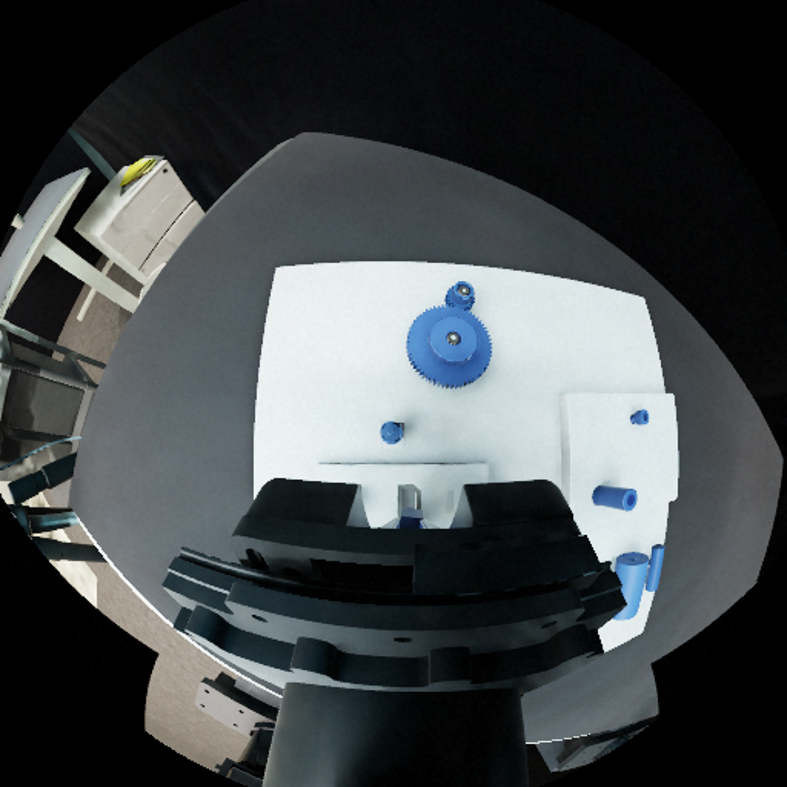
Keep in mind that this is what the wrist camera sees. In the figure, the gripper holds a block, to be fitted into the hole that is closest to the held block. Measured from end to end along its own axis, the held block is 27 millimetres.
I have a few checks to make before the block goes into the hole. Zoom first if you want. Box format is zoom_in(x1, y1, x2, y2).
zoom_in(330, 450, 490, 610)
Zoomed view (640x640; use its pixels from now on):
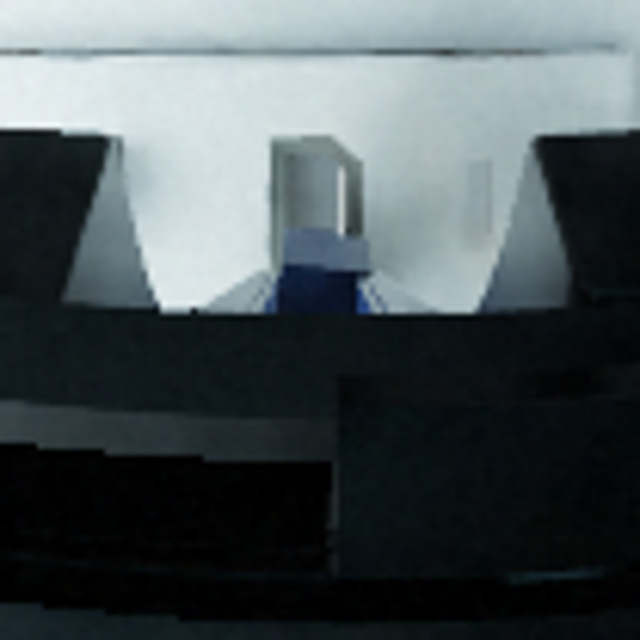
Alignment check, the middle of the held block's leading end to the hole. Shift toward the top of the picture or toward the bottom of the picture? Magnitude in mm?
Up, 9.5 mm
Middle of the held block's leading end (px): [318, 279]
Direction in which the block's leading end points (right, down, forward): [0.06, 0.12, 0.99]
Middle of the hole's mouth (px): [315, 206]
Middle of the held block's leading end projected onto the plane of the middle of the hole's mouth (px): [313, 262]
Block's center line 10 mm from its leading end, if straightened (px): [322, 296]
